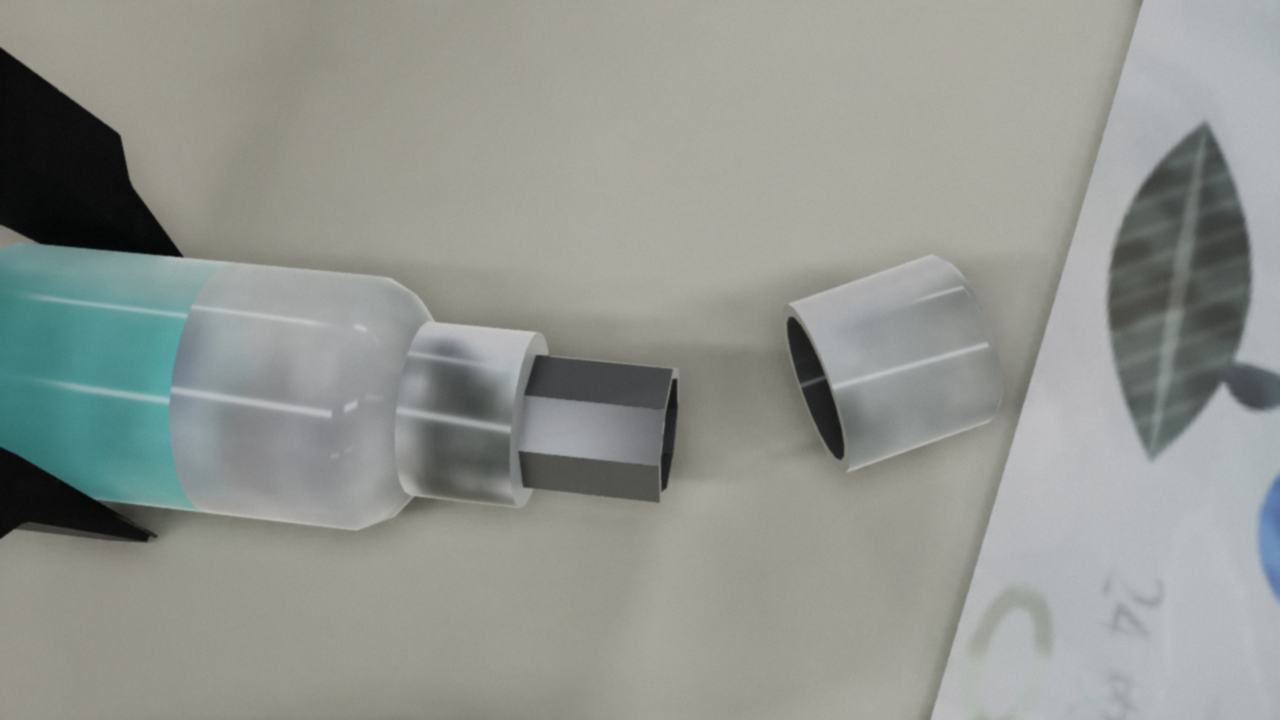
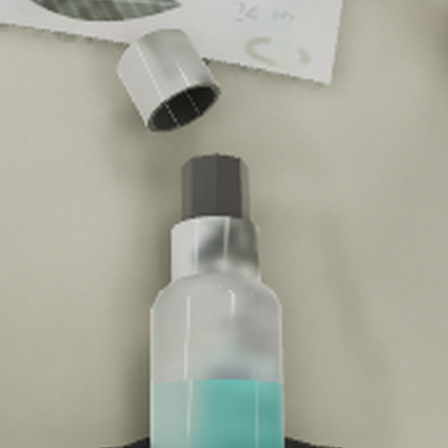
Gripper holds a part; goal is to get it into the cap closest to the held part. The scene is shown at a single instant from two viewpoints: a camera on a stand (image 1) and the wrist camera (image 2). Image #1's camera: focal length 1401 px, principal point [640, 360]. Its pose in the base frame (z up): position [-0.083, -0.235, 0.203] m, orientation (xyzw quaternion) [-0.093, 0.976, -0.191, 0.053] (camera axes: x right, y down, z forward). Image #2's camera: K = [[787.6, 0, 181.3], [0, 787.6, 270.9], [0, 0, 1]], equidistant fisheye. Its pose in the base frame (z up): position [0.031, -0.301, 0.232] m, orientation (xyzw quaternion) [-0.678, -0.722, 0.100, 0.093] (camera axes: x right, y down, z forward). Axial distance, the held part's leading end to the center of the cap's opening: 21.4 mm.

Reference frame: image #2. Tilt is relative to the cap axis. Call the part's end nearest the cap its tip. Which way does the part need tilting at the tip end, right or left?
Left

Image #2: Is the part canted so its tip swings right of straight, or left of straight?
Right

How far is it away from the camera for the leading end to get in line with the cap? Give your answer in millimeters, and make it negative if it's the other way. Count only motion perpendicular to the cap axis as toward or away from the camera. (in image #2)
-0.2
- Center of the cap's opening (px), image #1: [814, 388]
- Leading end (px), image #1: [669, 434]
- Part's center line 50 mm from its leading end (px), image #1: [326, 397]
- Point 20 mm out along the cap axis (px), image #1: [680, 435]
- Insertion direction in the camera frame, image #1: [0.94, -0.33, 0.07]
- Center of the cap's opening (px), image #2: [184, 108]
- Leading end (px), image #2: [214, 167]
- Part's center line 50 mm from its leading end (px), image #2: [216, 334]
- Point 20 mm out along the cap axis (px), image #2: [215, 161]
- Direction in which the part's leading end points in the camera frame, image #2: [0.00, -0.97, 0.26]
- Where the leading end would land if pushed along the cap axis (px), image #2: [182, 109]
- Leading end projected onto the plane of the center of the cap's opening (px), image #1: [812, 384]

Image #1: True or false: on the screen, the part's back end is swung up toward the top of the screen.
True
